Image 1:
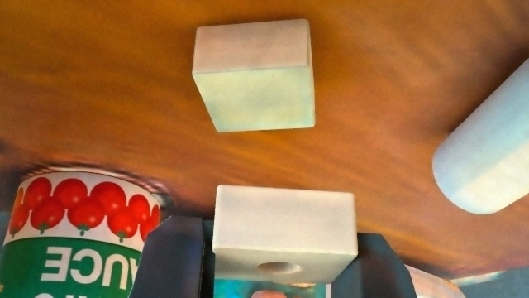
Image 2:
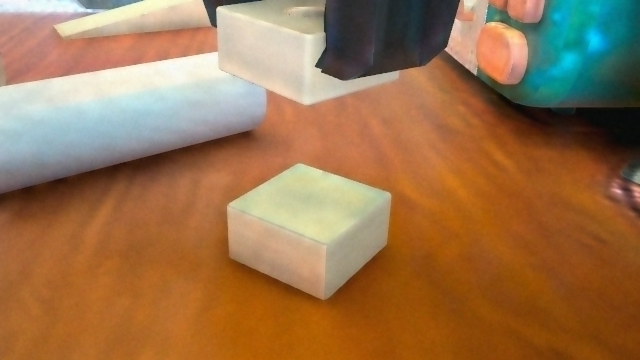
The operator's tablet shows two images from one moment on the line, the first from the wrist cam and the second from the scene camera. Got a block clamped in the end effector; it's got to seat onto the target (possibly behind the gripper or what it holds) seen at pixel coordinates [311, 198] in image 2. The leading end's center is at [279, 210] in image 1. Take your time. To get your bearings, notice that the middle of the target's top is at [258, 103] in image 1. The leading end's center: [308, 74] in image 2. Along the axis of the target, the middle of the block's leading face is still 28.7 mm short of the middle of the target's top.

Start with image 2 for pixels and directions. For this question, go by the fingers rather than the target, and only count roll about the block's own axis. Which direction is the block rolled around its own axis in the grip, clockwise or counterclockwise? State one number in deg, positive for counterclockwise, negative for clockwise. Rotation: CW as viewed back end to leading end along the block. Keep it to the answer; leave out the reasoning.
3

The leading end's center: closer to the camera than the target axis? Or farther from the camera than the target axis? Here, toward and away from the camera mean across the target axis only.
Farther

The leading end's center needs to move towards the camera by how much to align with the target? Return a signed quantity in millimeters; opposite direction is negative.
7.2

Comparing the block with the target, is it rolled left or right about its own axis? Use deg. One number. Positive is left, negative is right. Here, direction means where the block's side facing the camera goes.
12

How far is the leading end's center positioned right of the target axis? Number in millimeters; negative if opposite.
-1.5

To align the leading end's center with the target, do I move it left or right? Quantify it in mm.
1.5 mm right

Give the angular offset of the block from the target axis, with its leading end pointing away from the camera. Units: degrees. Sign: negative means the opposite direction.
0

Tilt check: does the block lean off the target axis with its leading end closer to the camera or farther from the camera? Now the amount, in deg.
0 degrees
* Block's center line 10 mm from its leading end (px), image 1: [279, 249]
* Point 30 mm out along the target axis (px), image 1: [255, 208]
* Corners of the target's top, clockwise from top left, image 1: [189, 73], [310, 65], [315, 128], [216, 133]
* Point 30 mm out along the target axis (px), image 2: [314, 79]
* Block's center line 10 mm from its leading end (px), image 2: [309, 31]
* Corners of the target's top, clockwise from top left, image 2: [223, 204], [298, 161], [394, 192], [327, 245]
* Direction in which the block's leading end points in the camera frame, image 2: [-0.04, 0.89, 0.46]
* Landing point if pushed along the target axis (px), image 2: [305, 184]
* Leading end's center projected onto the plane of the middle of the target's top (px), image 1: [280, 112]
